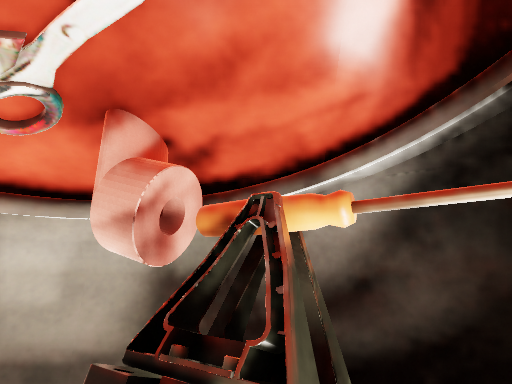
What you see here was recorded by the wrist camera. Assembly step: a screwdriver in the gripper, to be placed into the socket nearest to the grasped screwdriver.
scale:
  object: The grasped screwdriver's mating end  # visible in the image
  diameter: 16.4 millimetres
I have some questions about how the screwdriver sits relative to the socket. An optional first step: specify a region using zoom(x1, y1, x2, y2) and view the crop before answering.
zoom(130, 160, 260, 290)
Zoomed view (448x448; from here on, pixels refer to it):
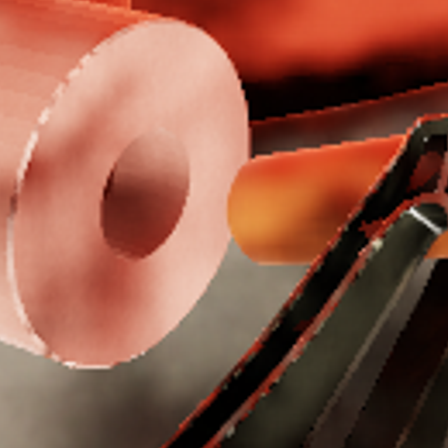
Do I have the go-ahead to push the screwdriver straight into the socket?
No. Swing the screwdriver's tail end 16° toward the bottom of the picture and 11° to the far side, pivoting on its leading end. Then slide it straight in.
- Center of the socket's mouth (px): [147, 194]
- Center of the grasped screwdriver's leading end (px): [244, 212]
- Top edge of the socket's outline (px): [168, 130]
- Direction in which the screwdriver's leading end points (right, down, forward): [-0.86, 0.13, 0.49]
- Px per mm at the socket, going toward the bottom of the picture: 6.5
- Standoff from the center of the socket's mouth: 18.6 mm
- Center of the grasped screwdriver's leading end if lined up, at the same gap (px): [246, 223]
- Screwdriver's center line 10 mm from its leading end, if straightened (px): [301, 229]
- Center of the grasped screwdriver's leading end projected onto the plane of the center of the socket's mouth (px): [144, 184]
